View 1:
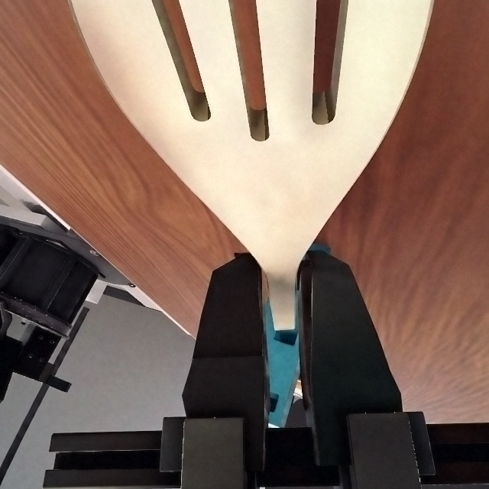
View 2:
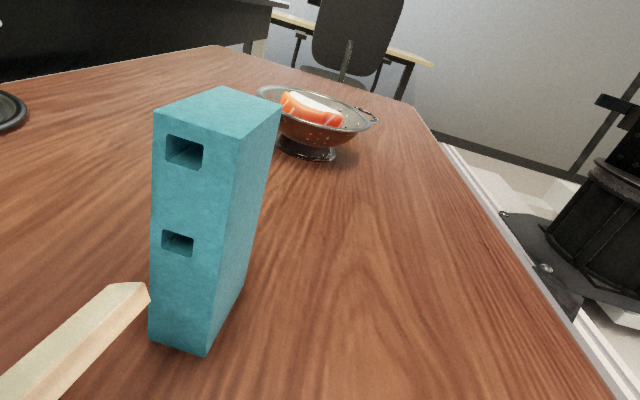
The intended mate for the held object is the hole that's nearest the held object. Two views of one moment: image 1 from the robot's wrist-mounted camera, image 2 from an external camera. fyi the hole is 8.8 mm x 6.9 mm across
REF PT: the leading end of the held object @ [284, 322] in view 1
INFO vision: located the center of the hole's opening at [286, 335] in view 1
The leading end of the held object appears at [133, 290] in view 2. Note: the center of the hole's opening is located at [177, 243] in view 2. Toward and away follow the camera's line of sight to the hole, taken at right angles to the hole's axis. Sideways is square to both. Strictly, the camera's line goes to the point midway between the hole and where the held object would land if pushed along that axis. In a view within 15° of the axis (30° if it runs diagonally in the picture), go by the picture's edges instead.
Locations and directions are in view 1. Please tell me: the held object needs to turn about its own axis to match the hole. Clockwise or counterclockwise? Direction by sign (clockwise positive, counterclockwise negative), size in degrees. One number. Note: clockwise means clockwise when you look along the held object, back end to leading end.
20
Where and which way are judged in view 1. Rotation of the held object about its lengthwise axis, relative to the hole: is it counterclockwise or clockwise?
counterclockwise
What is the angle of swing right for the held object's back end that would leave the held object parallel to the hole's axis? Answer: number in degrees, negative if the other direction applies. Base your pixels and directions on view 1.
-1
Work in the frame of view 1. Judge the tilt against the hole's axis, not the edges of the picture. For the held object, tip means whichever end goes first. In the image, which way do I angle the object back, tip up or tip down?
Tip down
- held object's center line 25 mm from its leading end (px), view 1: [281, 306]
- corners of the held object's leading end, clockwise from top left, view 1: [273, 315], [293, 314], [294, 329], [274, 330]
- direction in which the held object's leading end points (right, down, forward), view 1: [0.12, 0.39, 0.91]
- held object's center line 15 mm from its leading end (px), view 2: [75, 345]
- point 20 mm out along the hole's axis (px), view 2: [126, 297]
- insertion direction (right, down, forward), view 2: [0.16, -0.46, 0.88]
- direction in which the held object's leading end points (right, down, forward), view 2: [0.17, -0.39, 0.90]
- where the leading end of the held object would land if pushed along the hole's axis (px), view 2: [177, 243]
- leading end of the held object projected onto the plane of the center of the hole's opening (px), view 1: [285, 334]
